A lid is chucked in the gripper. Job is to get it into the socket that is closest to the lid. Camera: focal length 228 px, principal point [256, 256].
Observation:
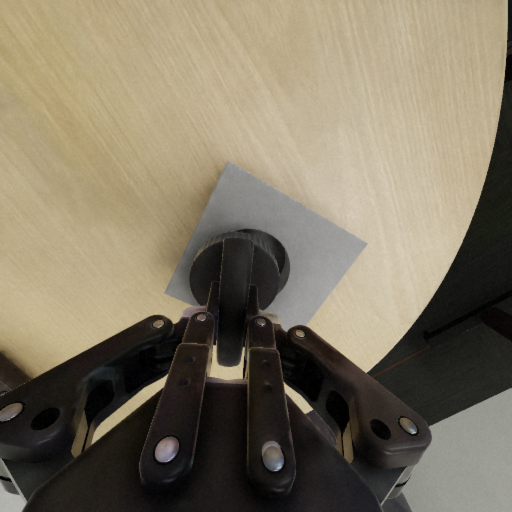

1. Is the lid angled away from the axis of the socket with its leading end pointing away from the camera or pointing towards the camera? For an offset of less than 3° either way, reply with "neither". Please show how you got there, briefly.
Leading end at [236, 270]
50 mm back along its center line: [233, 306]
If it were straight, that would be at [232, 304]
The difference has a component of 2.2 px away from the camera
At about 1.37 px/mm, that's 2.2 / 1.37 = 1.6 mm
Its rear end leans asin(1.6 / 50) = 2° that way, so its leading end points towards the camera
Answer: neither
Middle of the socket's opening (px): [248, 269]
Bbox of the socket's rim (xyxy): [207, 228, 290, 305]
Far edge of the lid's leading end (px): [235, 305]
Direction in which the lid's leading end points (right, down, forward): [-0.05, -0.39, 0.92]
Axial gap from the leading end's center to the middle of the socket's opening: 5.0 mm
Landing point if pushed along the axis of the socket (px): [236, 268]
